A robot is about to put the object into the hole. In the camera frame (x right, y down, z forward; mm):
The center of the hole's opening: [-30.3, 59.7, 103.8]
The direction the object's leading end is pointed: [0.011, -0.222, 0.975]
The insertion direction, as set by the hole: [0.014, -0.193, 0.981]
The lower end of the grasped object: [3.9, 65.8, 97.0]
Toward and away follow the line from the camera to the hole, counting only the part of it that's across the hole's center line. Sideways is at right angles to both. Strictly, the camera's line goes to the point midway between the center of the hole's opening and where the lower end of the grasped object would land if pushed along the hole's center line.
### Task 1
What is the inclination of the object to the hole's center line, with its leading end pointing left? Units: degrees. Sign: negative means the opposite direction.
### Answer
0
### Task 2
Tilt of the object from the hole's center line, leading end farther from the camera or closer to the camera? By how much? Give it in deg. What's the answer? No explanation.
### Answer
closer, 2 deg
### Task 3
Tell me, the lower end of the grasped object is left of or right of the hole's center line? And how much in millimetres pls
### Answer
right, 34.6 mm
